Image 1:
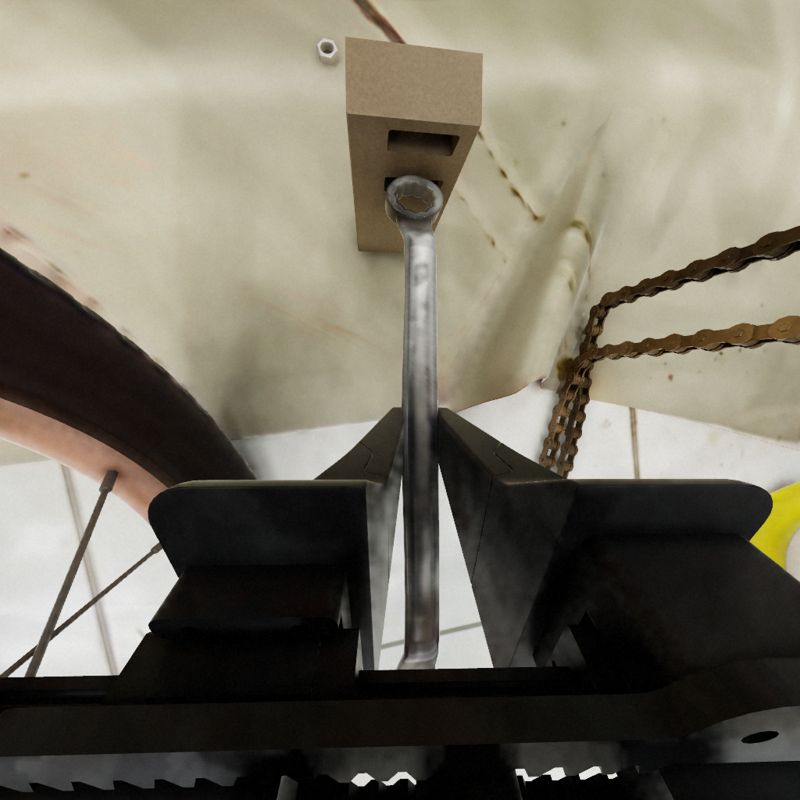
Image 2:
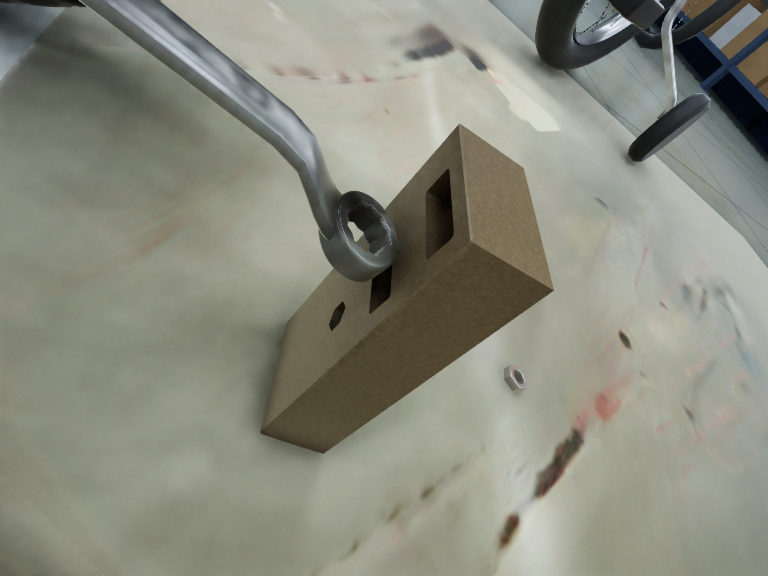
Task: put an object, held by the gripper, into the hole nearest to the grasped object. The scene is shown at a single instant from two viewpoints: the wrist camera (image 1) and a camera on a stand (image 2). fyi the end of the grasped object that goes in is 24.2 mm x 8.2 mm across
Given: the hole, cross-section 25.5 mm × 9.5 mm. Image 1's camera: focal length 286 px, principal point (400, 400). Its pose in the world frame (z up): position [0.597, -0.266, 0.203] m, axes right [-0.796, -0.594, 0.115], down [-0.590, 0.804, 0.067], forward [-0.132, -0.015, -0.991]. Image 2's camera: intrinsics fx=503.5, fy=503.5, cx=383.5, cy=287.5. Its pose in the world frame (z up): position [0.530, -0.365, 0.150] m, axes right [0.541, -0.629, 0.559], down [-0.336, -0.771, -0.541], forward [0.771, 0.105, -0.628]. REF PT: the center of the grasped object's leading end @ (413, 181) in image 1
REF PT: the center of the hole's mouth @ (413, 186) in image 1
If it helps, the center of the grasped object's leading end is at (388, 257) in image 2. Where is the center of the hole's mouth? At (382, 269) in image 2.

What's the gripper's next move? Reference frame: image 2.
Tilt the object's back end 7 deg toward the bottom of the picture and 4 deg away from the viewer, pivoting on its leading end. Shift the object 4 mm toward the bottom of the picture and 2 mm away from the viewer. Then guide it straight in.
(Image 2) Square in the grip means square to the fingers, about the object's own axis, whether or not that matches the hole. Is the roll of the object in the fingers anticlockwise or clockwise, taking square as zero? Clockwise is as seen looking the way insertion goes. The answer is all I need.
clockwise
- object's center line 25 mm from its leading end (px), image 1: (413, 237)
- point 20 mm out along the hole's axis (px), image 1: (413, 232)
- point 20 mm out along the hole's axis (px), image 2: (313, 234)
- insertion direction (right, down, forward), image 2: [0.83, 0.42, 0.38]
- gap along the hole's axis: 1 mm
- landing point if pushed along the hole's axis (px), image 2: (391, 258)
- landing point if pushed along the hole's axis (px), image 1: (413, 179)
